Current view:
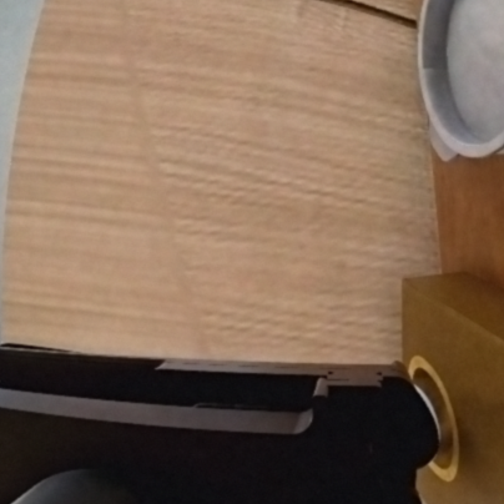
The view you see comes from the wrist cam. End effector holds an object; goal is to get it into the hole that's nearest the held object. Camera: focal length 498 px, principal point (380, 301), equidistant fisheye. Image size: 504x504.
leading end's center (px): (413, 421)
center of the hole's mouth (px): (431, 418)
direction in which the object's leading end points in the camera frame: [0.78, -0.04, 0.63]
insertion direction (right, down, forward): [0.93, -0.13, 0.33]
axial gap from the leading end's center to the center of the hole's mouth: 7 mm
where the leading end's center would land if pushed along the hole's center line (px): (430, 417)
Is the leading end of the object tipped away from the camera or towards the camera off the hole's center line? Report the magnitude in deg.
away, 19.9°
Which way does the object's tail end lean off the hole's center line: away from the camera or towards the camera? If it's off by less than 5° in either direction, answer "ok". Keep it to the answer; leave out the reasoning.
towards
